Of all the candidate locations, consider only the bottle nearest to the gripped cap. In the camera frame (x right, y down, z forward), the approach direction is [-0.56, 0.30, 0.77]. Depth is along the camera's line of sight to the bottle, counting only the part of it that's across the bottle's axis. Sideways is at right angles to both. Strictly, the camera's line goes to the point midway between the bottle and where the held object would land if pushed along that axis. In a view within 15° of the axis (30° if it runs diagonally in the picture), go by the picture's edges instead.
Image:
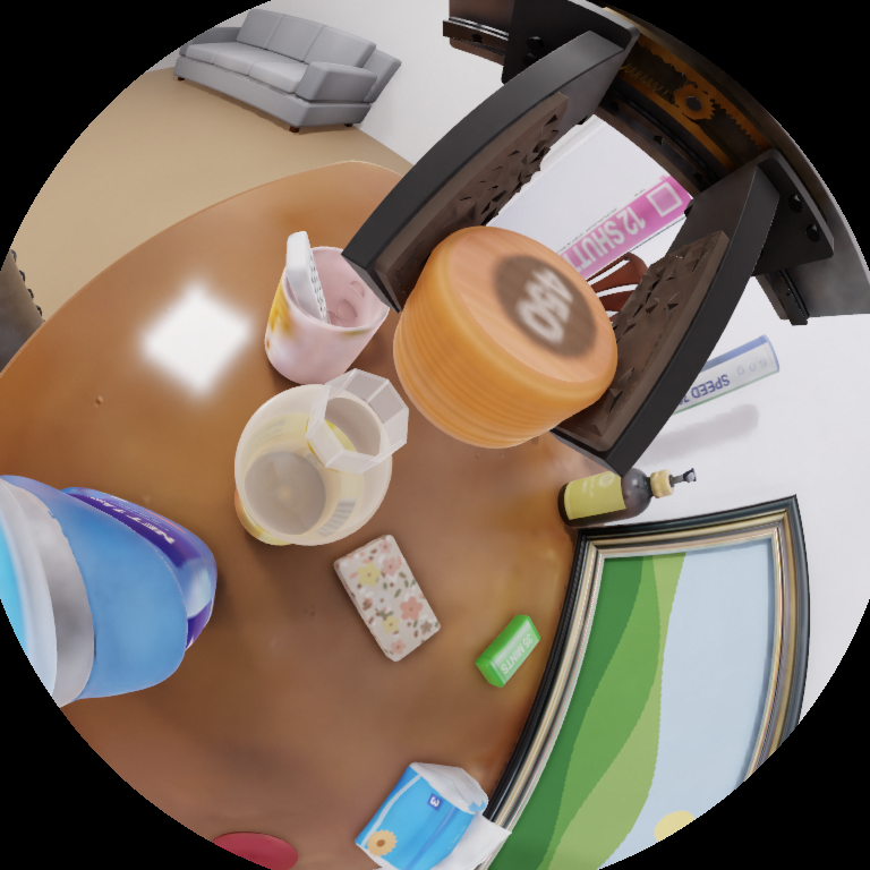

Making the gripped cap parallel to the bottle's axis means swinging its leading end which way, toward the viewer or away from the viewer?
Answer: Toward

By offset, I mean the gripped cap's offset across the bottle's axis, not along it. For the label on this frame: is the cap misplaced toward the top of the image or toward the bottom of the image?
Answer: Bottom

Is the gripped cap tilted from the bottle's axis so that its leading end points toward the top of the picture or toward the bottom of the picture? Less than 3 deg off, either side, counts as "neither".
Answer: Down

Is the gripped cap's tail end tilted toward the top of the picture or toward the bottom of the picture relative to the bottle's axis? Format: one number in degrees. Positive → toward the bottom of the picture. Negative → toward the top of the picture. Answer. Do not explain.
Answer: -9

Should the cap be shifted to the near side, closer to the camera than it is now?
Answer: Yes

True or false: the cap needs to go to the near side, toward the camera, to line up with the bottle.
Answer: True

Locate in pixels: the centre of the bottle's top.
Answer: (366, 413)

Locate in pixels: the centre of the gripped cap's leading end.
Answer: (481, 361)

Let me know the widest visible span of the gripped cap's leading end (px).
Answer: 178

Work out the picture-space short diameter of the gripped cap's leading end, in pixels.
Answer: 137

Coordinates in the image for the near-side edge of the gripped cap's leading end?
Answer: (422, 416)

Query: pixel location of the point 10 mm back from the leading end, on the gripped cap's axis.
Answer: (510, 330)

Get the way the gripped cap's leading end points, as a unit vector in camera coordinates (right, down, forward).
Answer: [-0.32, 0.29, 0.90]

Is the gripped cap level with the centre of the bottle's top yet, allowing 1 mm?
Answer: No

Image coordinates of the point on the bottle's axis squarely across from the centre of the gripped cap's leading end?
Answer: (454, 335)

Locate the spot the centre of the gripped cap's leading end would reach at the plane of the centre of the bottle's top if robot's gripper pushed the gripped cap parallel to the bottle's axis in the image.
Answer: (386, 429)

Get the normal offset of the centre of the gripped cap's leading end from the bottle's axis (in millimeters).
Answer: 6.6
